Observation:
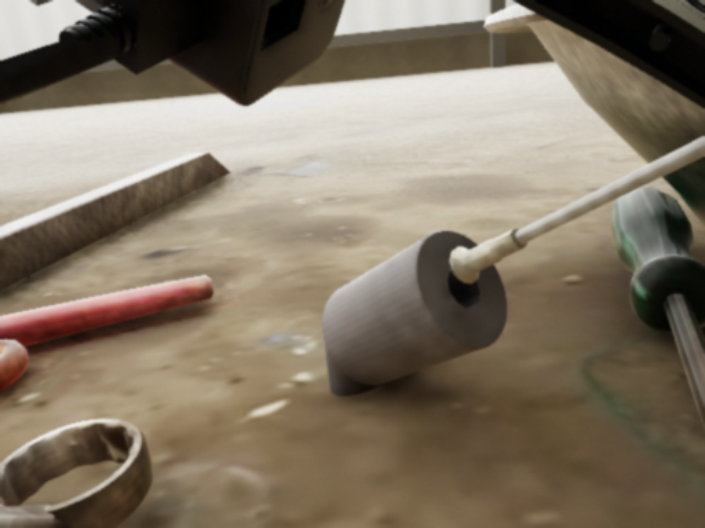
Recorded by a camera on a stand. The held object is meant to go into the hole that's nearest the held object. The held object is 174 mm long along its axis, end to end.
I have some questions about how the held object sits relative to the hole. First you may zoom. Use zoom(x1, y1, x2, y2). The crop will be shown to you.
zoom(350, 160, 540, 350)
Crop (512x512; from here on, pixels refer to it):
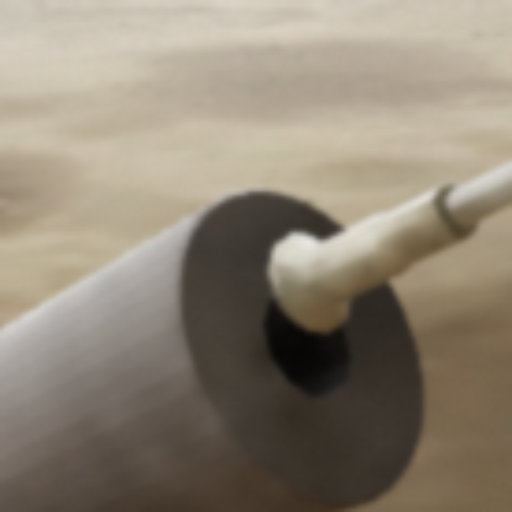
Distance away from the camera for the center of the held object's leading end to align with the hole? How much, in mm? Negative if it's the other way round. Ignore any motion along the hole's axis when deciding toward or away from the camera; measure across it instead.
0.5
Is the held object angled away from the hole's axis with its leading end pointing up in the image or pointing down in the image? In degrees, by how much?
0 degrees
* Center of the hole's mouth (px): (308, 342)
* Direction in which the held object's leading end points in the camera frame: [-0.58, 0.36, 0.73]
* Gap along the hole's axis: 1.7 mm
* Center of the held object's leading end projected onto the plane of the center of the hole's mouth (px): (281, 297)
